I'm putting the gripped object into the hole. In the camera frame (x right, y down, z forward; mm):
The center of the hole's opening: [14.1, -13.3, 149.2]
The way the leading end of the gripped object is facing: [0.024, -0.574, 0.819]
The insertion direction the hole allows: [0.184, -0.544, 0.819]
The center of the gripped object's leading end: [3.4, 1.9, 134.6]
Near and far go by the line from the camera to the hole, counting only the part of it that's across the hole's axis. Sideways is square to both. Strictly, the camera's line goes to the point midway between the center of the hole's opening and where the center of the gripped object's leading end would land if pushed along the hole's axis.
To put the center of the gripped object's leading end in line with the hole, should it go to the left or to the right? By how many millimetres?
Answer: Right, 5.7 mm
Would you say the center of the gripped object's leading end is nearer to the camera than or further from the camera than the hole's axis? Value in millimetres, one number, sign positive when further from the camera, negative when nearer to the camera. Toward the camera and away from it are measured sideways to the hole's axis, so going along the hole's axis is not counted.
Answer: 5.7
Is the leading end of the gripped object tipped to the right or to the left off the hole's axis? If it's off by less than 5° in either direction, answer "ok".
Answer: Left
